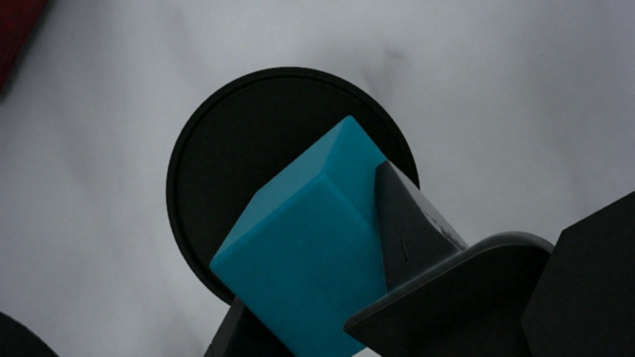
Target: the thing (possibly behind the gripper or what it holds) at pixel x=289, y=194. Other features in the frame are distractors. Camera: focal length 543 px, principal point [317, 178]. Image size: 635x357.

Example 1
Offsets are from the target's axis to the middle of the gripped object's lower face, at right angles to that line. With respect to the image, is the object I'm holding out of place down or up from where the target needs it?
down
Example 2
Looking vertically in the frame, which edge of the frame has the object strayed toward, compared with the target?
The bottom edge
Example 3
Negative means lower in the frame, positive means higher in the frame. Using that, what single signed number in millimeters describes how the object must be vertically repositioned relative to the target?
+2.9 mm
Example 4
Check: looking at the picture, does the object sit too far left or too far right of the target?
Too far right
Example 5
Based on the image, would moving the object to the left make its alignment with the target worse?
No
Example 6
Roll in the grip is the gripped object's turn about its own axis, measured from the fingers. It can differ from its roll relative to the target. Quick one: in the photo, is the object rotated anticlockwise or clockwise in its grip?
It's rotated clockwise in its grip.
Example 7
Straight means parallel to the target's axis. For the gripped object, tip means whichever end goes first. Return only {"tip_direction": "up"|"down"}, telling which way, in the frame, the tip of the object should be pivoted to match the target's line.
{"tip_direction": "down"}
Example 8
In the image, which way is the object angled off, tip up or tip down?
Tip up
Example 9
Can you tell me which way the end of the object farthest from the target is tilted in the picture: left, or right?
Left
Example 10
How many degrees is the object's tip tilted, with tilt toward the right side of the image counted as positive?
7°
